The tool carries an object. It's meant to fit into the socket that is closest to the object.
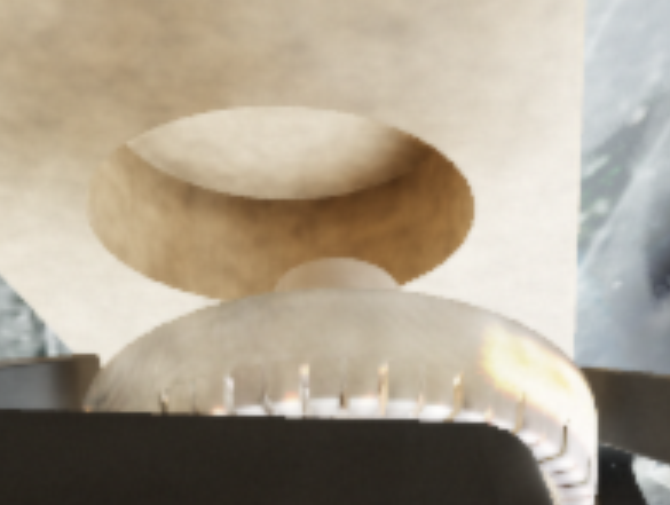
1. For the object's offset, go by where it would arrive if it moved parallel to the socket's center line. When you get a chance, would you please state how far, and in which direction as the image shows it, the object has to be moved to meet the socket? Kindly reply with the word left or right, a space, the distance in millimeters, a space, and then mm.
left 8 mm

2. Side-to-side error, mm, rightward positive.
8 mm

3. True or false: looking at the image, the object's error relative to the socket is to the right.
True

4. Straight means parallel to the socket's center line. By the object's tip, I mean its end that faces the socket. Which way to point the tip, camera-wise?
Toward the camera.

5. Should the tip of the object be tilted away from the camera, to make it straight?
No

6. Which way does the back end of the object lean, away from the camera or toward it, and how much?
Toward the camera, 9 degrees.
